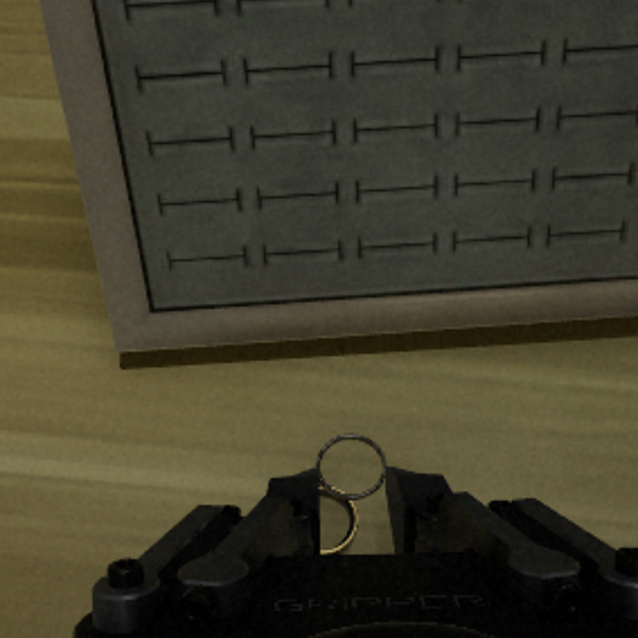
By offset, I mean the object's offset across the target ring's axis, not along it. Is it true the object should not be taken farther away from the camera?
Yes
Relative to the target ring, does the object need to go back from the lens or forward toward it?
Forward toward the lens, 13 mm.
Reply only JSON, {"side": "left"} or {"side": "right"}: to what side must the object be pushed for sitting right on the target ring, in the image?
{"side": "left"}
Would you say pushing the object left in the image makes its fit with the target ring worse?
No
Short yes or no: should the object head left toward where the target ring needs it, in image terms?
Yes
